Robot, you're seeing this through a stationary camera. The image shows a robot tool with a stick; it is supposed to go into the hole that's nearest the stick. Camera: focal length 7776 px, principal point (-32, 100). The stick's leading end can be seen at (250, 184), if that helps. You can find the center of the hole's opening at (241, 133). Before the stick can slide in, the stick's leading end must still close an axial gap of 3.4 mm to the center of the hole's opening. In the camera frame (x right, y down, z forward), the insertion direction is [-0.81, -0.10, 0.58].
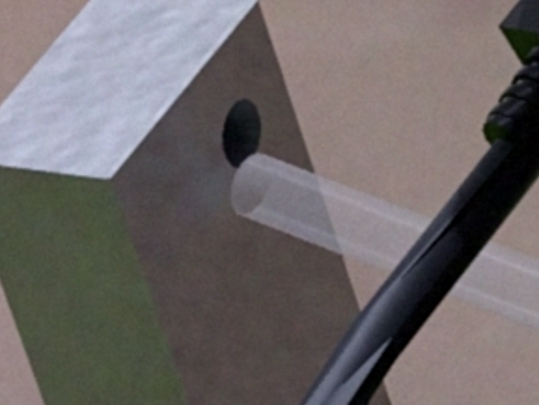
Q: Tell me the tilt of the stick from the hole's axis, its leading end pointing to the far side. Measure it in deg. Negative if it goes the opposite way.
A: 2
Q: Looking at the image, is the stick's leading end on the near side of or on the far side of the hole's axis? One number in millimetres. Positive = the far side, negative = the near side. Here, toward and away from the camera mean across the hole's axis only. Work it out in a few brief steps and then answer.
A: Leading end at (250, 184), hole at (241, 133)
Gap along the axis ≈ 3.4 mm
Pushed straight in, it lands at (226, 181)
Its miss has a component of 9.7 px to the near side
Scale that way ≈ 4.79 px/mm
Offset = 9.7 / 4.79 = 2.0 mm
So: -2.0
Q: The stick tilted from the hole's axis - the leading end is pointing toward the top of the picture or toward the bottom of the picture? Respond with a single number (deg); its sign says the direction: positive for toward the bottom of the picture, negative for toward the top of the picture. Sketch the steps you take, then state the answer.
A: Leading end at (250, 184)
30 mm back along its center line: (458, 264)
If it were straight, that would be at (473, 212)
The difference has a component of 53.2 px toward the bottom of the picture
At about 8.93 px/mm, that's 53.2 / 8.93 = 6.0 mm
Its back end leans asin(6.0 / 30) = 12° that way, so its leading end points toward the top of the picture
So: -12
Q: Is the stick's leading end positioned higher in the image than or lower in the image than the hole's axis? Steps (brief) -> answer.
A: Leading end at (250, 184), hole at (241, 133)
Gap along the axis ≈ 3.4 mm
Pushed straight in, it lands at (226, 181)
Its miss has a component of 49.1 px toward the bottom of the picture
Scale that way ≈ 8.73 px/mm
Offset = 49.1 / 8.73 = 5.6 mm
So: lower
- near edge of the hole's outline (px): (222, 131)
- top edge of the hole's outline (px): (246, 98)
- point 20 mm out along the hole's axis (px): (388, 151)
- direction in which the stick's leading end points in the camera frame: [-0.75, -0.29, 0.59]
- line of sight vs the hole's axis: 57 deg
